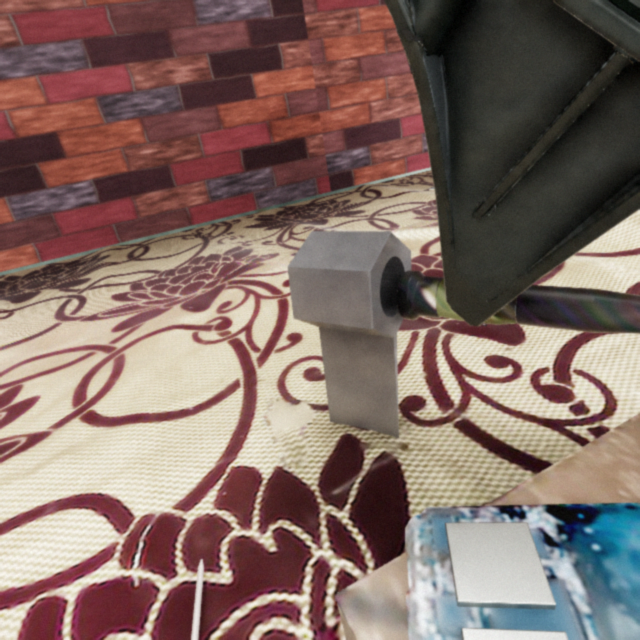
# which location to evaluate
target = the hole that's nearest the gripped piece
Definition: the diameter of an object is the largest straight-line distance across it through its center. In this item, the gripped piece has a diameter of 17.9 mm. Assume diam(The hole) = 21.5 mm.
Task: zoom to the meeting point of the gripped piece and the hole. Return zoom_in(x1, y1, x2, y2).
zoom_in(300, 150, 610, 460)
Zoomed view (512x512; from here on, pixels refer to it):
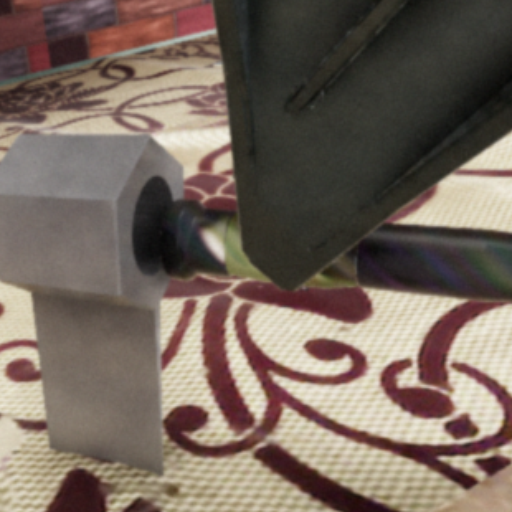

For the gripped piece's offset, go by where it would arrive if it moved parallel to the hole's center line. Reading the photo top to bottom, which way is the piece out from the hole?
Toward the bottom

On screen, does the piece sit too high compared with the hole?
No

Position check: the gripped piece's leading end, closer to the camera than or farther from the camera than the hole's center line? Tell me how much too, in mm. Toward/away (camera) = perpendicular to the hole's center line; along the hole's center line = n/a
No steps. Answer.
farther, 6.8 mm

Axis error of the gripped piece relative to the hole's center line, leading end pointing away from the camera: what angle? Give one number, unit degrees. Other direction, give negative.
0

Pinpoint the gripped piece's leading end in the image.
[175, 238]

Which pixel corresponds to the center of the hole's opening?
[154, 226]

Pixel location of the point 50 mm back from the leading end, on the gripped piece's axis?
[432, 260]

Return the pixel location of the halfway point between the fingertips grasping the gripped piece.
[248, 230]

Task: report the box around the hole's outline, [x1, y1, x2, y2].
[132, 176, 174, 276]

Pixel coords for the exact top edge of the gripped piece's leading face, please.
[179, 198]

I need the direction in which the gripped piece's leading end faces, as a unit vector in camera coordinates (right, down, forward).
[-0.83, -0.11, 0.54]

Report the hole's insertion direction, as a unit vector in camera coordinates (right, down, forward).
[-0.83, -0.11, 0.54]

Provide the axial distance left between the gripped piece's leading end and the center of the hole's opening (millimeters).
2.2 mm

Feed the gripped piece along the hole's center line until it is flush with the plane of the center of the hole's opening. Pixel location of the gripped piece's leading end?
[165, 238]
